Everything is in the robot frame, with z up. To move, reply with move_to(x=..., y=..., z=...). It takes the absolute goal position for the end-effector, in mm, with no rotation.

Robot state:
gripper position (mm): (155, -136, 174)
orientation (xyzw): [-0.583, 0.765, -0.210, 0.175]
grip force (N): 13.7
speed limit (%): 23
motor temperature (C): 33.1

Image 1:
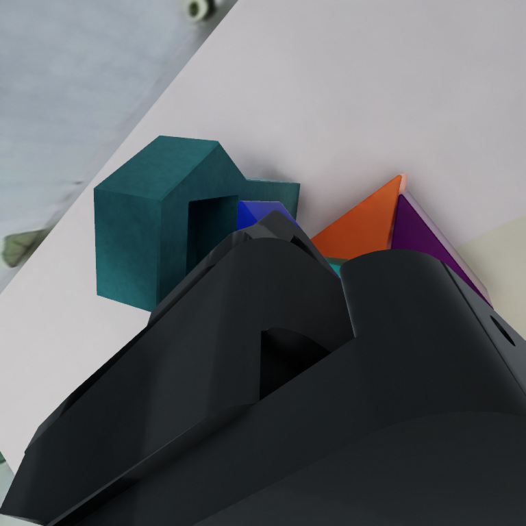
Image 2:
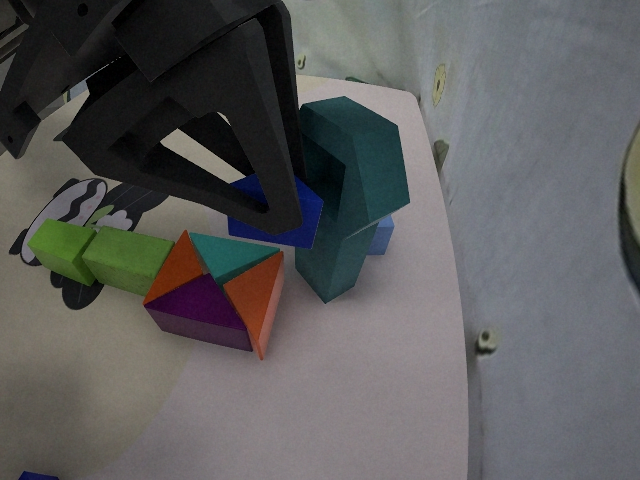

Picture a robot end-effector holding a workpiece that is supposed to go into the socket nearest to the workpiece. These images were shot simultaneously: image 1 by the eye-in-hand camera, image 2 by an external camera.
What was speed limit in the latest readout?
23%
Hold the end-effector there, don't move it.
move_to(x=155, y=-136, z=174)
